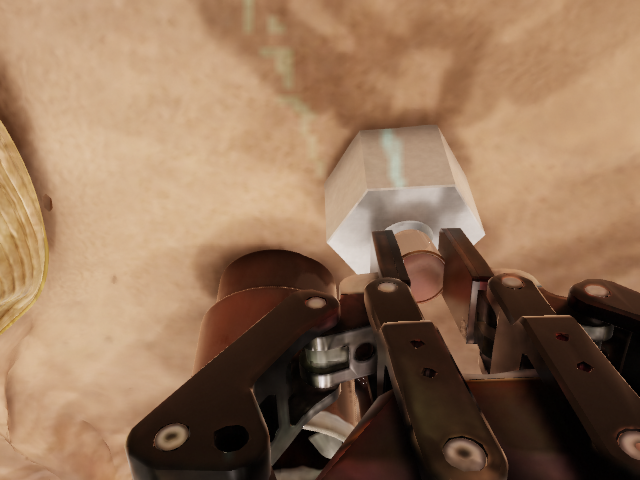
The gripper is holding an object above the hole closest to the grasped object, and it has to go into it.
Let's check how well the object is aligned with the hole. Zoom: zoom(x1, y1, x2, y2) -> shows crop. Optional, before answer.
zoom(330, 190, 490, 350)
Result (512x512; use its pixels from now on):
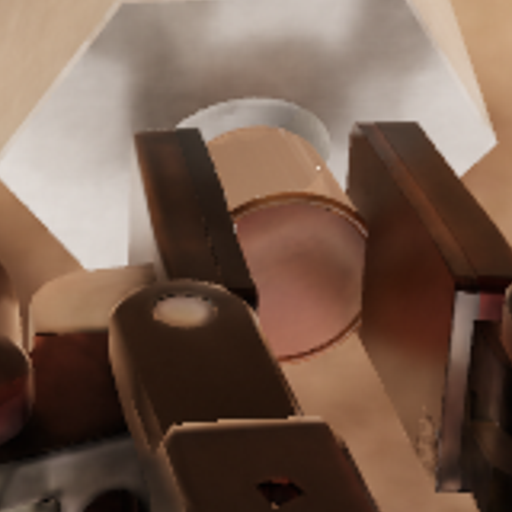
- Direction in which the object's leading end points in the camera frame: [-0.03, -0.42, 0.91]
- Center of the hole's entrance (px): (242, 158)
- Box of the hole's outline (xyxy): [155, 98, 330, 214]
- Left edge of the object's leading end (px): (169, 213)
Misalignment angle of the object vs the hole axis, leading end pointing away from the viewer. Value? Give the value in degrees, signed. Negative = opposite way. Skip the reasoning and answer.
+22
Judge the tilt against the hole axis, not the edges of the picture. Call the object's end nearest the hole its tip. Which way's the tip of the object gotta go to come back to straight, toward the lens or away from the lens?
Toward
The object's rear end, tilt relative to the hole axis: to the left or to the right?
Right
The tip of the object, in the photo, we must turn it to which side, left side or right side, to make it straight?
right
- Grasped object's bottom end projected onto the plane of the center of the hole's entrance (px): (242, 158)
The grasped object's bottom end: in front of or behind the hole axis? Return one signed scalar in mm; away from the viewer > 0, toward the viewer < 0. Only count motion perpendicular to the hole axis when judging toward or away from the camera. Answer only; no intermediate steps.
0.0
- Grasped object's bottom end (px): (249, 195)
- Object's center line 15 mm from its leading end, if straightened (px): (268, 301)
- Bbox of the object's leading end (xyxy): [169, 122, 328, 266]
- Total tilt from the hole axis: 22°
